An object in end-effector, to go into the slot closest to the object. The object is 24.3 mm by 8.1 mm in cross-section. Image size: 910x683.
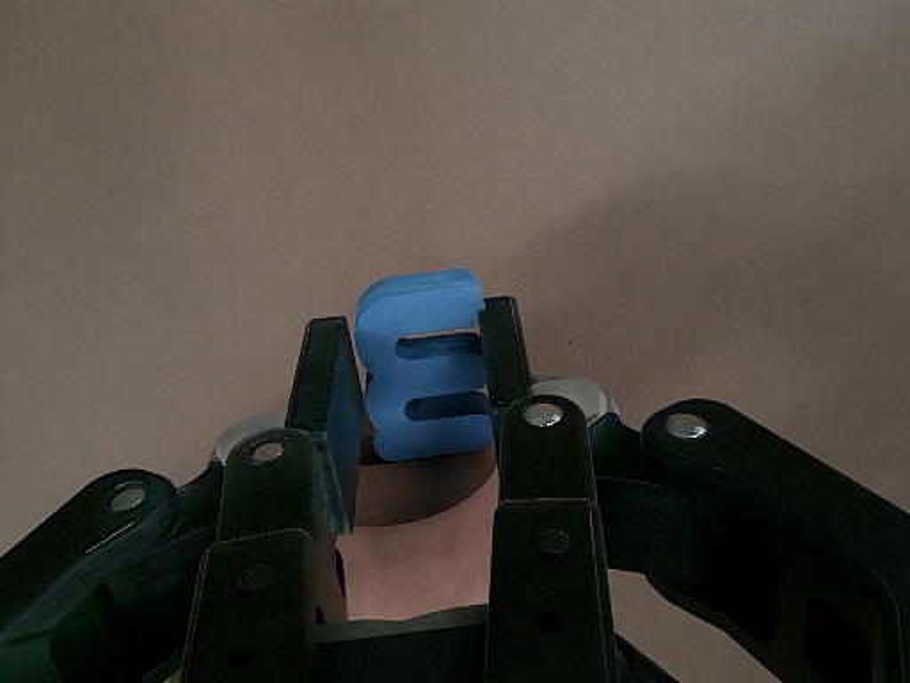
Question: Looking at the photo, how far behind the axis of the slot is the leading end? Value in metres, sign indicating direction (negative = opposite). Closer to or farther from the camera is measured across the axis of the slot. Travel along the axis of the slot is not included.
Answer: -0.0021
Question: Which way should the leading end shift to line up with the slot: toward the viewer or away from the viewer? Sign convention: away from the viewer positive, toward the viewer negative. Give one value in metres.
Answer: 0.0021
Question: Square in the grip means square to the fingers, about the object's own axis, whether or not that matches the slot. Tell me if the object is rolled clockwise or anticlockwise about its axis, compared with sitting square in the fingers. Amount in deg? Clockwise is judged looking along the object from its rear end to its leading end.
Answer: Anticlockwise, 1 degree
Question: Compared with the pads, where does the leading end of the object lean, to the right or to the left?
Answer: Left
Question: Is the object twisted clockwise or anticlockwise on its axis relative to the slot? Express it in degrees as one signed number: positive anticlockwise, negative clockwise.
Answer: 1
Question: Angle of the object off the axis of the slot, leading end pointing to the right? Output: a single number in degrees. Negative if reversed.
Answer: 0
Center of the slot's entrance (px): (391,448)
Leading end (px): (435,444)
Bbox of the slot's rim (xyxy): [325, 427, 456, 470]
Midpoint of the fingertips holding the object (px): (425,356)
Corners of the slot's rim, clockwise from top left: (329,439), (453,427), (456,456), (325,470)
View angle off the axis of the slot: 53 degrees
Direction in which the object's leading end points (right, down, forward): [0.09, 0.86, 0.51]
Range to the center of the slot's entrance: 16.9 cm
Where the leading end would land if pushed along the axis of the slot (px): (436,447)
